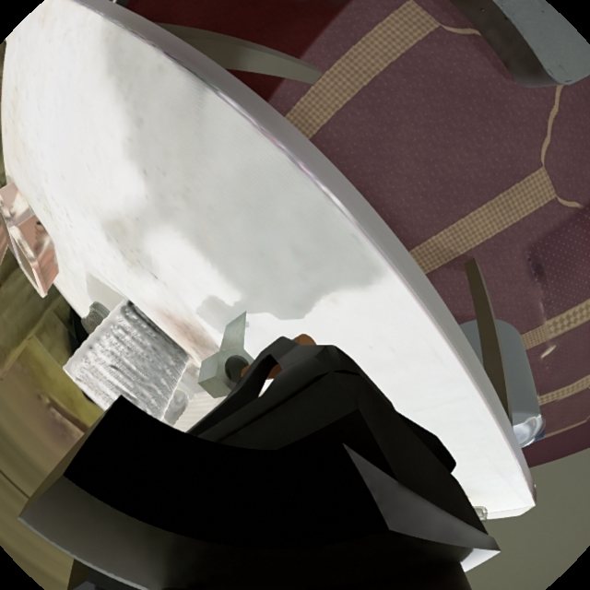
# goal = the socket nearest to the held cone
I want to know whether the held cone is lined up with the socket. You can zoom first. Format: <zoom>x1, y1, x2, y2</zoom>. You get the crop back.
<zoom>200, 340, 300, 440</zoom>
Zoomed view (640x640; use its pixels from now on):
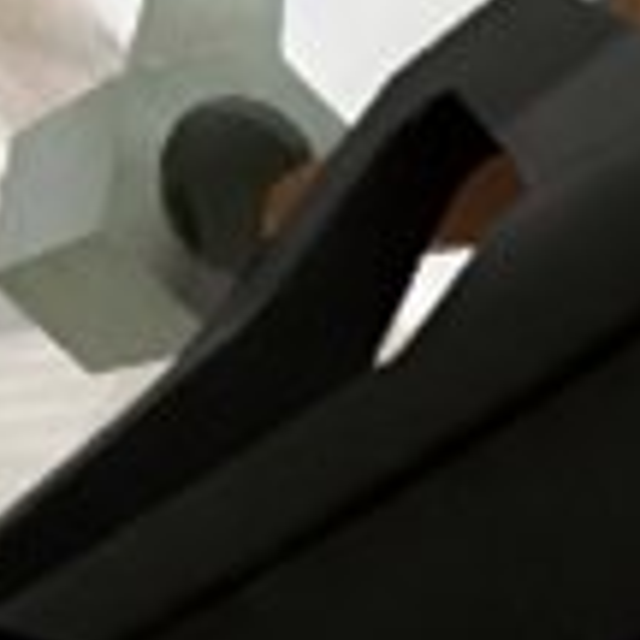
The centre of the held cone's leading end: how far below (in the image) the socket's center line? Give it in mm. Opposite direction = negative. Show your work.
Leading end at [291, 228], socket at [243, 186]
Gap along the axis ≈ 5.1 mm
Pushed straight in, it lands at [261, 238]
Its miss has a component of 55.2 px down in the image
Scale that way ≈ 12.32 px/mm
Offset = 55.2 / 12.32 = 4.5 mm
=> 4.5
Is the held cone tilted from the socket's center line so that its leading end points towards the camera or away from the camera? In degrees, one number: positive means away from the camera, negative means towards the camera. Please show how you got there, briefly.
If it were straight, the held cone would be seen about 31° from end-on
It's seen about 46° from end-on
Its rear end leans 46 - 31 = 15° away from the camera, so its leading end points towards the camera
=> -15
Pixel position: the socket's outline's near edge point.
[164, 213]
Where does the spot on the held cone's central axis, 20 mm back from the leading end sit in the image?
[482, 161]
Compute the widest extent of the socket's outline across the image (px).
188 px
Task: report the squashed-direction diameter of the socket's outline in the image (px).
161 px
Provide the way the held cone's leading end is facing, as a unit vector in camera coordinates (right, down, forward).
[-0.79, 0.41, 0.45]
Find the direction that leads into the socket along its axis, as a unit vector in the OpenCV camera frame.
[-0.63, 0.40, 0.67]
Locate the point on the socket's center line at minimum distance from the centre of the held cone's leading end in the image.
[273, 174]
